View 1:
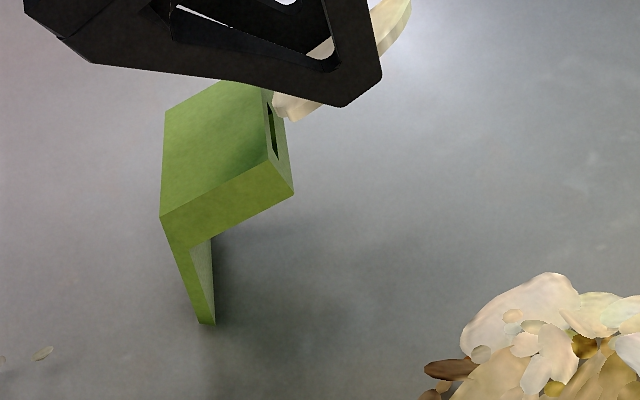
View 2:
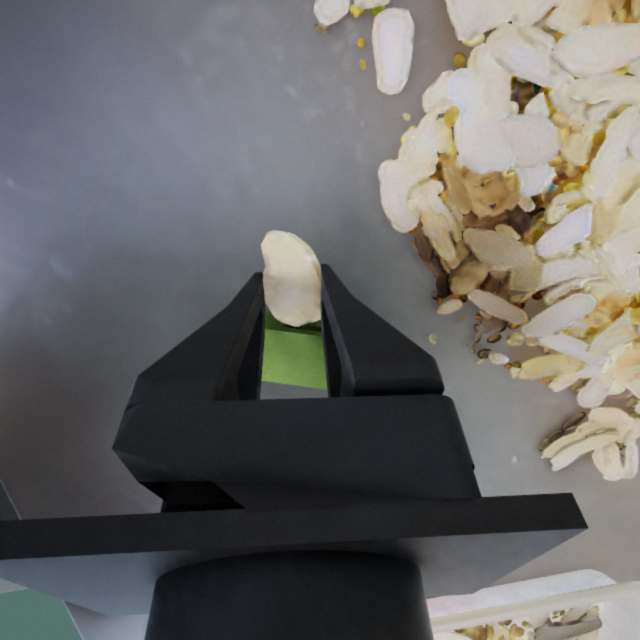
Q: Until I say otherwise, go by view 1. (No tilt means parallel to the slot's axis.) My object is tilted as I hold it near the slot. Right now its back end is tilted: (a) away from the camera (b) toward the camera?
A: a
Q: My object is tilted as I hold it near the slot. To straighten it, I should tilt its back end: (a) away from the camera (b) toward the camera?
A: b
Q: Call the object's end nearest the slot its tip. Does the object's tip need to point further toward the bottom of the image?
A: No
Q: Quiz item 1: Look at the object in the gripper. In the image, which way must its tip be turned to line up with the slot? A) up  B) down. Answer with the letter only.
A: A
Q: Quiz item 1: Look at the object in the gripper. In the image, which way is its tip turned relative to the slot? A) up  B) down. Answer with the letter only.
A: B
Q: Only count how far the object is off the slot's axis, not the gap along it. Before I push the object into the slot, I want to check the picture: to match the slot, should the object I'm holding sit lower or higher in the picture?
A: lower
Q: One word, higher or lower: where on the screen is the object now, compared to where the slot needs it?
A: higher
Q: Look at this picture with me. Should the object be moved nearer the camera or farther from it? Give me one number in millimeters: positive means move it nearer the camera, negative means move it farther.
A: +4.2 mm
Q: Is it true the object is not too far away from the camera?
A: No
